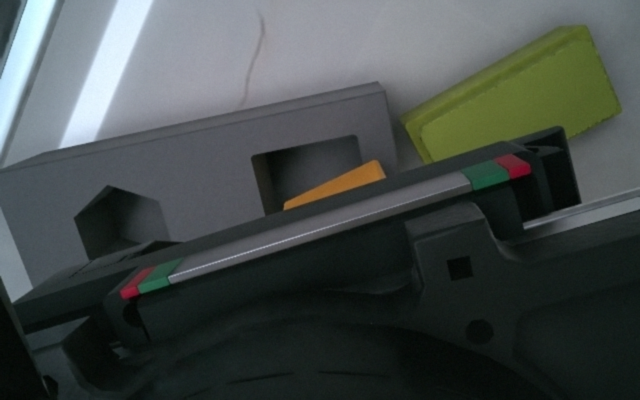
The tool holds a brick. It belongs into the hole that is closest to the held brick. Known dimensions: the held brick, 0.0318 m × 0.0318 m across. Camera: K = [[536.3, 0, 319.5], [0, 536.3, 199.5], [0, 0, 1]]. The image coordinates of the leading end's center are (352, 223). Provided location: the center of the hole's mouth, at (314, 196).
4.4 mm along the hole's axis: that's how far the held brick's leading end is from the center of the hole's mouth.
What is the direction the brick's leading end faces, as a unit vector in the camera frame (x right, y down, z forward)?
[0.01, -0.40, 0.92]

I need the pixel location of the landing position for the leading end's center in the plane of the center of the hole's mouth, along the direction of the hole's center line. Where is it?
(351, 218)

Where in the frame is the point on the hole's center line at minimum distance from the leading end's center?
(313, 200)

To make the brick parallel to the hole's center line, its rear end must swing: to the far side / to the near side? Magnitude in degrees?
Near side, 6°

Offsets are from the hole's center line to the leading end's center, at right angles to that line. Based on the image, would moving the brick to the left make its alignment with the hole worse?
No

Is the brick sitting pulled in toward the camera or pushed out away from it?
Pushed out away from the camera, 7.0 mm.

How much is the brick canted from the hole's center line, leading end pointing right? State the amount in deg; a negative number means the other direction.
-2

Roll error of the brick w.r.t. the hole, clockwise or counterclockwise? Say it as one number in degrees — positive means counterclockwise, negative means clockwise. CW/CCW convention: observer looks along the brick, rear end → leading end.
15

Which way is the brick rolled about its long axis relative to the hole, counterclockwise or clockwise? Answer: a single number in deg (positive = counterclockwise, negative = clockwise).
15
